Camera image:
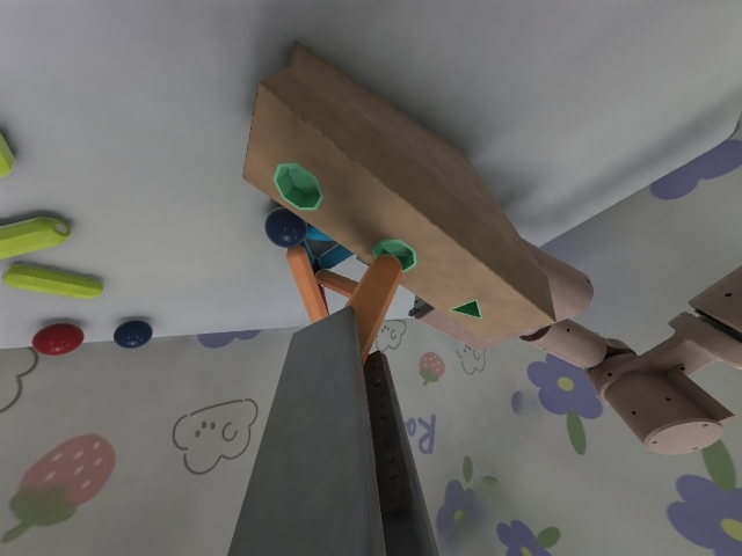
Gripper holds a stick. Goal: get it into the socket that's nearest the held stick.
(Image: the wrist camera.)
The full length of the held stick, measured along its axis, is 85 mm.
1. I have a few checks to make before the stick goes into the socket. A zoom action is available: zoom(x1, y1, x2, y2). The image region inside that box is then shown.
zoom(320, 210, 490, 380)
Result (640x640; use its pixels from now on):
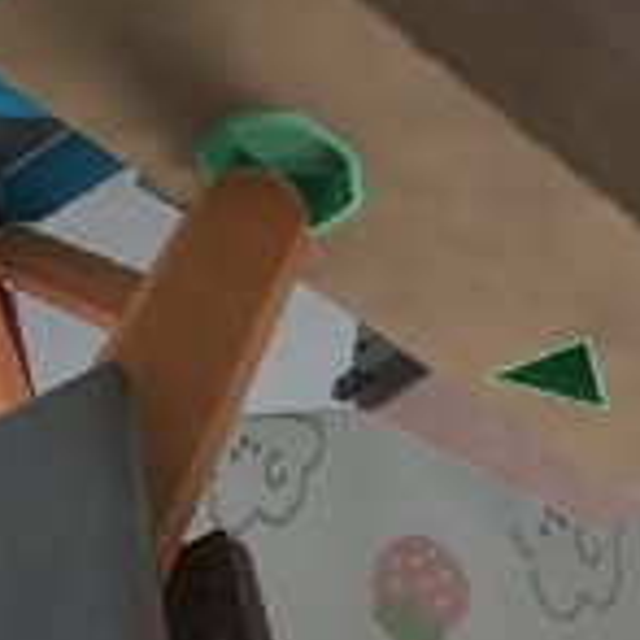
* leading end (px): (265, 197)
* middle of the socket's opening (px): (278, 176)
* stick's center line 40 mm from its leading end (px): (160, 397)
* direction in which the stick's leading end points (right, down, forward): [0.36, -0.64, 0.68]
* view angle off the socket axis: 47°
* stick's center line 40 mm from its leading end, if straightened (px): (187, 429)
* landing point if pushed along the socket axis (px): (269, 184)
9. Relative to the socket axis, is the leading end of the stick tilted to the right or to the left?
right
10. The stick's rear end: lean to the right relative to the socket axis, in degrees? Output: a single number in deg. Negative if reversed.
-6
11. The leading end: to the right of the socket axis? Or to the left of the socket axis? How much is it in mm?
left, 1 mm
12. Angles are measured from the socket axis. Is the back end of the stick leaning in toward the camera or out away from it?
toward
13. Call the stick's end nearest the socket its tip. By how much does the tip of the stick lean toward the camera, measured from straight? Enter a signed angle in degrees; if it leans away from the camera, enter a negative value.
-7°
